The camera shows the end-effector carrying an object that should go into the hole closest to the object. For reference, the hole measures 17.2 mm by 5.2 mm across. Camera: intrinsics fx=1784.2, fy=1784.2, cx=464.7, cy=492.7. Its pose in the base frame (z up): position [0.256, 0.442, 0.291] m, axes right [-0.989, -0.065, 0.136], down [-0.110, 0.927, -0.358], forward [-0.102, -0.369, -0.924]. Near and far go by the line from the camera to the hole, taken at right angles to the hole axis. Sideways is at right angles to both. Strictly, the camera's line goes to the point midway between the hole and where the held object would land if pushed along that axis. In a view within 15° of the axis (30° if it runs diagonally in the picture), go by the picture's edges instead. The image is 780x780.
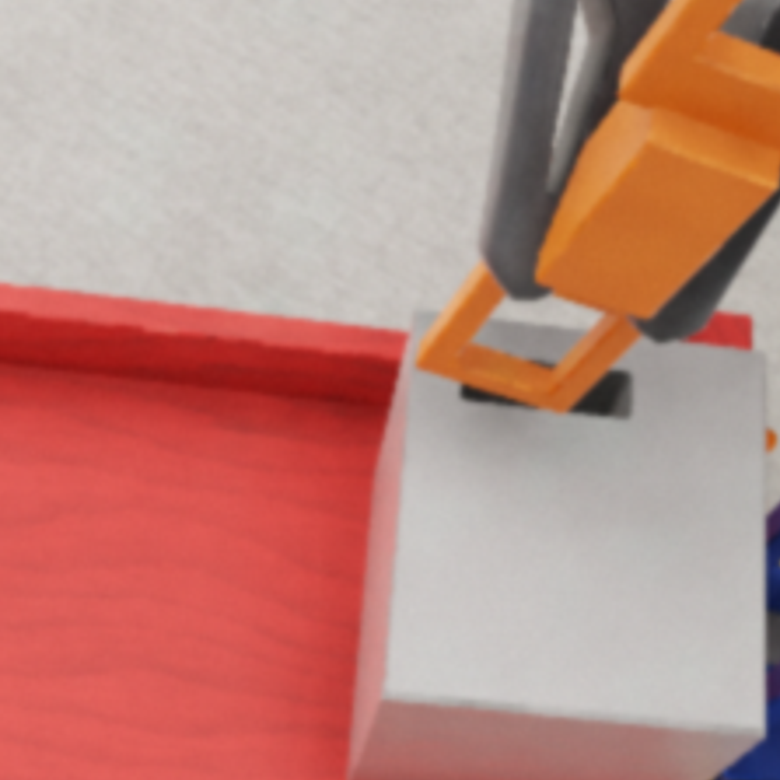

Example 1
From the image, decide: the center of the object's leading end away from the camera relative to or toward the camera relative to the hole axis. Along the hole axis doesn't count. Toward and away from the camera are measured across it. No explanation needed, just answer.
Toward
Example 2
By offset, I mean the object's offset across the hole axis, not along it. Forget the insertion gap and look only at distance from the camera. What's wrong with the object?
Too close to the camera.
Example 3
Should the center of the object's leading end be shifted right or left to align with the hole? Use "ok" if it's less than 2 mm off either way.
Right
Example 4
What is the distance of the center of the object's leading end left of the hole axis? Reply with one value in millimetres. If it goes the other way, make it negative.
5
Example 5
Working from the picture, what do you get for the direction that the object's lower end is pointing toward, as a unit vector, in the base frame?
[0.19, 0.00, -0.98]
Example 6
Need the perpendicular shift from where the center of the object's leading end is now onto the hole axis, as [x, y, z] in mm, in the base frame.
[-6.6, -4.3, 0.0]
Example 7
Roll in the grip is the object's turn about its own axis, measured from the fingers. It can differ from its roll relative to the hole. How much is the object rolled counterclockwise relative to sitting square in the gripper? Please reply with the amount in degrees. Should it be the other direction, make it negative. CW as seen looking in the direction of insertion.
-1
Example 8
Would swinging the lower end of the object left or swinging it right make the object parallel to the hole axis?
Right
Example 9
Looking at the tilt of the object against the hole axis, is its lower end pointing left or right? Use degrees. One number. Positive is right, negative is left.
-11
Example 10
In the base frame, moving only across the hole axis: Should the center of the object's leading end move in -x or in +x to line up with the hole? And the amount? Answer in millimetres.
-x, 7 mm
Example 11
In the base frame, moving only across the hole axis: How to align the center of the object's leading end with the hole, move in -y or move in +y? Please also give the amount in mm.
-y, 4 mm
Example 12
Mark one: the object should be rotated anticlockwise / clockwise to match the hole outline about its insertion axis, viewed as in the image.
anticlockwise
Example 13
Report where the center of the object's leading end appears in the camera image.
[492, 379]
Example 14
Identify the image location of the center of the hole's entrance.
[547, 386]
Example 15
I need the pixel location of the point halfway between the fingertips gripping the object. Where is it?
[591, 288]
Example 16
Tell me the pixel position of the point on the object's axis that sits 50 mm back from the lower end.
[739, 92]
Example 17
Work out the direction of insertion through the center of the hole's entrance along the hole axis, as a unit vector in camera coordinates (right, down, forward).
[-0.14, 0.36, 0.92]
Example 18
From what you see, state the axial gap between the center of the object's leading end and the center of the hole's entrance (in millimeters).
9 mm
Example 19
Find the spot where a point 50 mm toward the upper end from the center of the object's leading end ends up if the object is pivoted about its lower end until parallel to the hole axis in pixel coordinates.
[604, 67]
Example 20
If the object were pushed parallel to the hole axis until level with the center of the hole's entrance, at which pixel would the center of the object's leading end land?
[478, 418]
